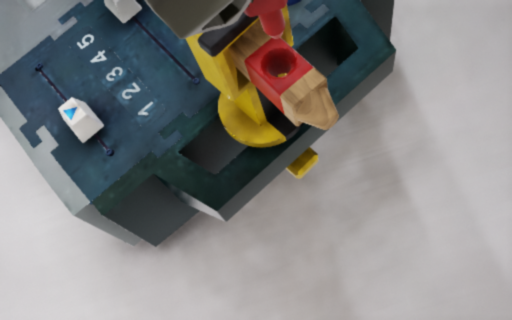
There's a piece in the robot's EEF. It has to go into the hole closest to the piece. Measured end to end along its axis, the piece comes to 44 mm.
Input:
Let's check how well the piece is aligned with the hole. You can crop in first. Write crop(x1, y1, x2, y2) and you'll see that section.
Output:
crop(210, 0, 330, 120)
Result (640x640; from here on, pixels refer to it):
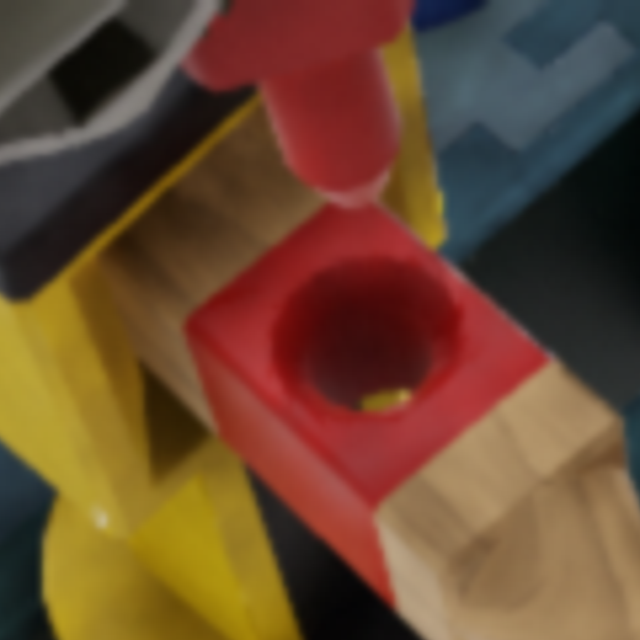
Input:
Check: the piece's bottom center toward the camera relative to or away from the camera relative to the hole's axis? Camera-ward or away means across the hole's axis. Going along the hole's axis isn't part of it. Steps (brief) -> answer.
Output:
Bottom at (358, 187), hole at (365, 338)
Gap along the axis ≈ 19.9 mm
Pushed straight in, it lands at (396, 366)
Its miss has a component of 34.7 px toward the camera
Scale that way ≈ 12.93 px/mm
Offset = 34.7 / 12.93 = 2.7 mm
Answer: toward
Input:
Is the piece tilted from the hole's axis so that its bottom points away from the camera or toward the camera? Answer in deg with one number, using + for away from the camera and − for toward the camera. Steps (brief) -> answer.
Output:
Bottom at (358, 187)
10 mm back along its center line: (325, 86)
If it were straight, that would be at (335, 81)
The difference has a component of 2.4 px toward the camera
At about 14.63 px/mm, that's 2.4 / 14.63 = 0.2 mm
Its tail end leans asin(0.2 / 10) = 1° that way, so its bottom points away from the camera
Answer: 1
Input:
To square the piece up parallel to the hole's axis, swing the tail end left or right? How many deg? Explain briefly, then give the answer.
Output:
Bottom at (358, 187)
10 mm back along its center line: (325, 86)
If it were straight, that would be at (335, 81)
The difference has a component of 10.8 px left
At about 18.06 px/mm, that's 10.8 / 18.06 = 0.6 mm
Its tail end leans asin(0.6 / 10) = 3° that way, so its bottom points right
Answer: right, 3°
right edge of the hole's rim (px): (451, 318)
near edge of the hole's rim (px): (381, 411)
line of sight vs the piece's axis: 35°
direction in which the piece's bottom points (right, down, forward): [0.22, 0.34, 0.92]
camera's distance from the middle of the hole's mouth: 18.3 cm
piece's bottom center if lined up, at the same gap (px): (324, 157)
